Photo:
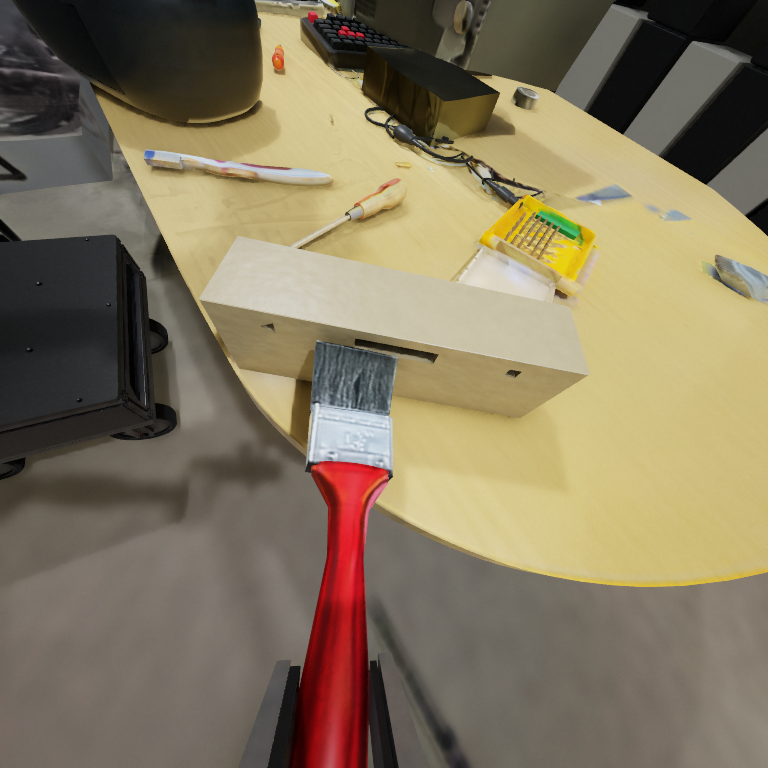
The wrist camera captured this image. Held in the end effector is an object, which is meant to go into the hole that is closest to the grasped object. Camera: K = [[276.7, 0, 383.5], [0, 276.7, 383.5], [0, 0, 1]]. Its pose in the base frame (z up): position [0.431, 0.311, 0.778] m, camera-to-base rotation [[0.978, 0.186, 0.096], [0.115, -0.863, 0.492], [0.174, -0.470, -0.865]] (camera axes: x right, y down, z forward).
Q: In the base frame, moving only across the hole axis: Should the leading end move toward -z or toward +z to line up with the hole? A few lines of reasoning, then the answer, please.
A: Move to the right ≈ 22.0 mm, along [1.00, 0.00, 0.06]
Move further from the camera ≈ -2.1 mm, along [0.06, 0.00, -1.00]
z: 22.0 × 0.06 + -2.1 × -1.0 = 3.4 mm
Answer: +z

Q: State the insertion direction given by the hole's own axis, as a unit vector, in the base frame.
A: [0.00, 1.00, 0.00]

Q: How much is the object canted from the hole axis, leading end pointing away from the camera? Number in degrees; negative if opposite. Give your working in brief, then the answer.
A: Leading end at [357, 353]
50 mm back along its center line: [353, 430]
If it were straight, that would be at [340, 435]
The difference has a component of 4.9 px nearer to the camera
At about 0.67 px/mm, that's 4.9 / 0.67 = 7.3 mm
Its rear end leans asin(7.3 / 50) = 8° that way, so its leading end points further from the camera
Answer: 8

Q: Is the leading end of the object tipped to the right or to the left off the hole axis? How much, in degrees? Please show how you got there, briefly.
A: Leading end at [357, 353]
50 mm back along its center line: [353, 430]
If it were straight, that would be at [340, 435]
The difference has a component of 12.2 px to the right
At about 2.07 px/mm, that's 12.2 / 2.07 = 5.9 mm
Its rear end leans asin(5.9 / 50) = 7° that way, so its leading end points to the left
Answer: 7 deg left

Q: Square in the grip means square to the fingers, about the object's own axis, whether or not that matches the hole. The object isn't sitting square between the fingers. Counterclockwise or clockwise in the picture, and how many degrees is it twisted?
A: Clockwise, 9°

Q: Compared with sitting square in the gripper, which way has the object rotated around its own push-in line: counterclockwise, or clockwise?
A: It has rotated clockwise, by 9 degrees.

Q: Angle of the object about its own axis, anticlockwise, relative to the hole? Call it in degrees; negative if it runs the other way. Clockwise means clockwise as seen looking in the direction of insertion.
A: -9

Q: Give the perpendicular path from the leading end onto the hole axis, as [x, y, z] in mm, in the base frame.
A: [21.8, 0.0, 3.4]
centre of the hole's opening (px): [395, 351]
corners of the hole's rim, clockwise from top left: [354, 338], [438, 354], [433, 364], [353, 349]
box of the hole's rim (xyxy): [353, 338, 438, 364]
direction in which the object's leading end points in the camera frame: [-0.02, -0.80, 0.60]
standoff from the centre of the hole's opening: 4.4 mm
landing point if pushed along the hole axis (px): [358, 347]
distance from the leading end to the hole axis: 22.1 mm
